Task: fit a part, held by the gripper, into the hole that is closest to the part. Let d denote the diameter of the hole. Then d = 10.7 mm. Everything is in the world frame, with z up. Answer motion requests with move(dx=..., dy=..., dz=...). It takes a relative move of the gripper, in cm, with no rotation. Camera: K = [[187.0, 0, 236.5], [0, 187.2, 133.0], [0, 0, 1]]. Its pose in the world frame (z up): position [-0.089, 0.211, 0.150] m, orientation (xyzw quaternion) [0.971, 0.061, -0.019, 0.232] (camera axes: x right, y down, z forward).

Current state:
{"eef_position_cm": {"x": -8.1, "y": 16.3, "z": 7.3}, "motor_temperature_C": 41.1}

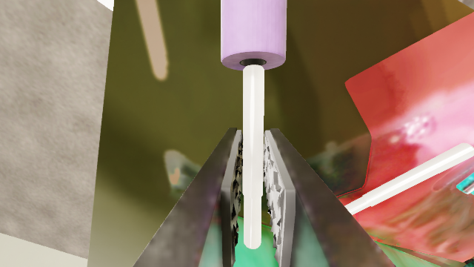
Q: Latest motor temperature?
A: 41.1 C
